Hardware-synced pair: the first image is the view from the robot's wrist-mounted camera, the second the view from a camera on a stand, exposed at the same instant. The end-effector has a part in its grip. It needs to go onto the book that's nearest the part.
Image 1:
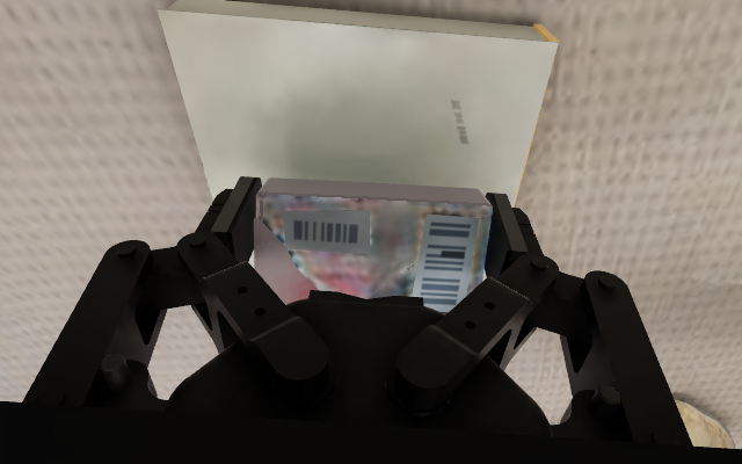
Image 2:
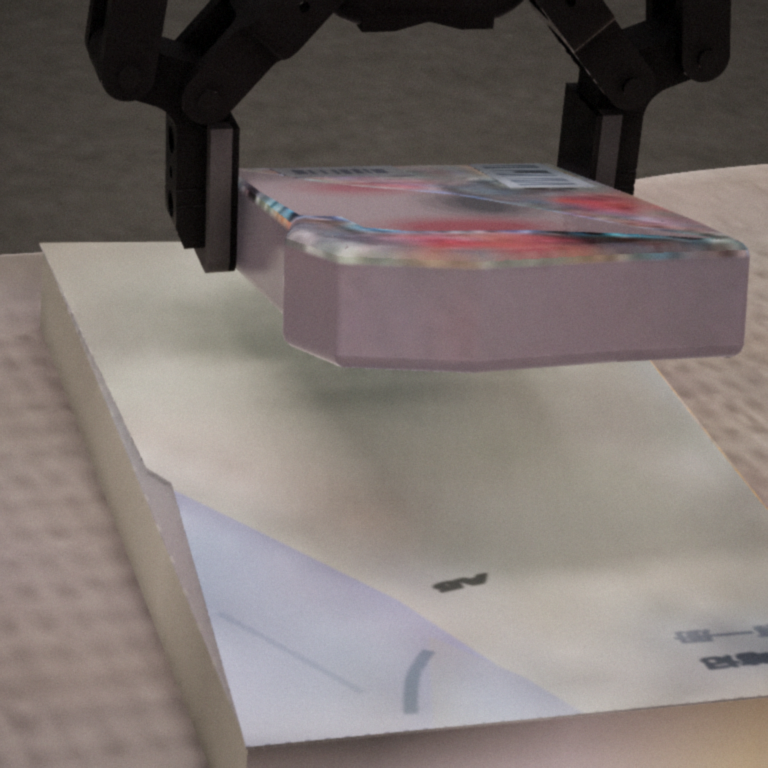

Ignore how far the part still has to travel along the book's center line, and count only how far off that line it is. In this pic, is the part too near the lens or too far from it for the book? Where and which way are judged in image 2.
Too near
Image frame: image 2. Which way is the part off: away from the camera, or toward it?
toward
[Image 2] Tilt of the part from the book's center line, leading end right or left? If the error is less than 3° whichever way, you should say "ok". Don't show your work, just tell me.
Right
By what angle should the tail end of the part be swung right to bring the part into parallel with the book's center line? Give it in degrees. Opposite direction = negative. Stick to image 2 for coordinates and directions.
6
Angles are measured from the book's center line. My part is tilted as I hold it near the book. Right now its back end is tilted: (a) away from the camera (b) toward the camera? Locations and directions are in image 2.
a
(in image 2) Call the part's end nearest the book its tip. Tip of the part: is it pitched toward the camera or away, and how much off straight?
Toward, 16°
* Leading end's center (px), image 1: (359, 314)
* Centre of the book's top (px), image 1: (360, 243)
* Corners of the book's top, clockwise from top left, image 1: (158, 11), (565, 21), (470, 371), (247, 367)
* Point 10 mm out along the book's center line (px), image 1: (360, 257)
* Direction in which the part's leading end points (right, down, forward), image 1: [-0.01, -0.38, 0.92]
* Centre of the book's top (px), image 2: (421, 434)
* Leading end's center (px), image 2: (454, 311)
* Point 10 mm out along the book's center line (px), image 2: (427, 397)
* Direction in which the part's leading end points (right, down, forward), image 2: [-0.02, 0.97, 0.23]
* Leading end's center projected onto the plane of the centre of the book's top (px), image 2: (433, 455)
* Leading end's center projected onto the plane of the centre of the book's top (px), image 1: (360, 257)
